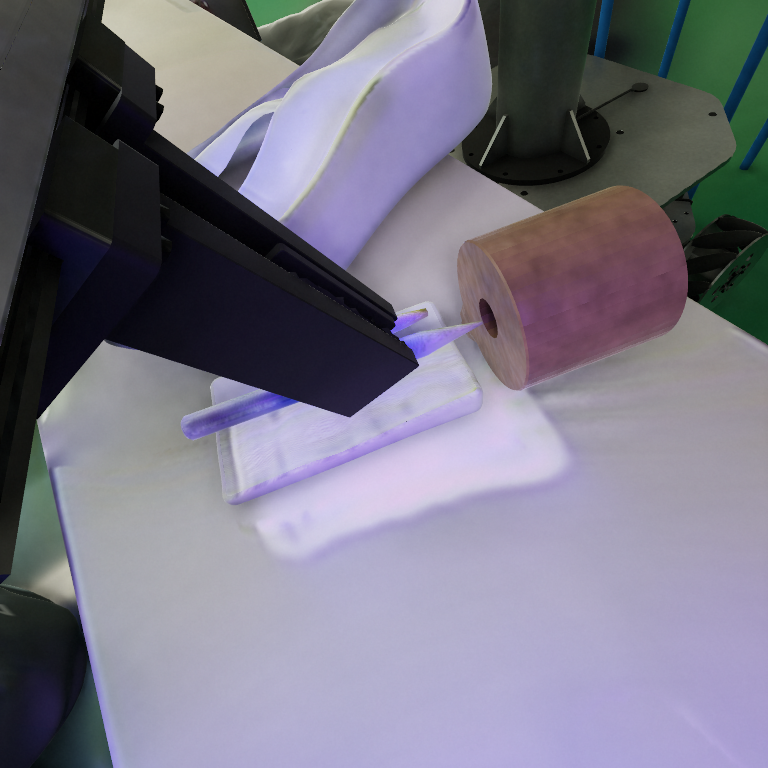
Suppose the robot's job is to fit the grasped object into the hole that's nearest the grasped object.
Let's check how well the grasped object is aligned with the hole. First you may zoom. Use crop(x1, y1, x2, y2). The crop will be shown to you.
crop(380, 260, 510, 390)
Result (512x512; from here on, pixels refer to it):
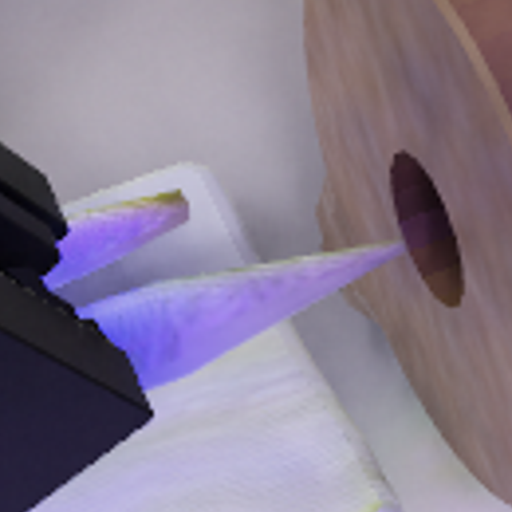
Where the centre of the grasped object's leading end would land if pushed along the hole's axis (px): [421, 238]
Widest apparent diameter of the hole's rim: 166 px
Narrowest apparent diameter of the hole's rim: 50 px
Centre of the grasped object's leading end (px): [402, 245]
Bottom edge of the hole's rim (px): [454, 308]
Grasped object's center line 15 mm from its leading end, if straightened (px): [229, 310]
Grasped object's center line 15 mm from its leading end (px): [228, 308]

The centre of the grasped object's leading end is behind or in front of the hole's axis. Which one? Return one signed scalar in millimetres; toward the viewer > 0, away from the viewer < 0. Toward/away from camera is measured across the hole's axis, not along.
-2
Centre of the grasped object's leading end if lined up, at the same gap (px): [406, 237]

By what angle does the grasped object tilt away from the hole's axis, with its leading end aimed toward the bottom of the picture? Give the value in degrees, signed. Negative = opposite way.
1

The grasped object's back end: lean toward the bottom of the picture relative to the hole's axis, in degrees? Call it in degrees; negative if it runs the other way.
-1
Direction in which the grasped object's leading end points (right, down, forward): [0.94, -0.34, 0.02]
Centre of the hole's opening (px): [426, 230]
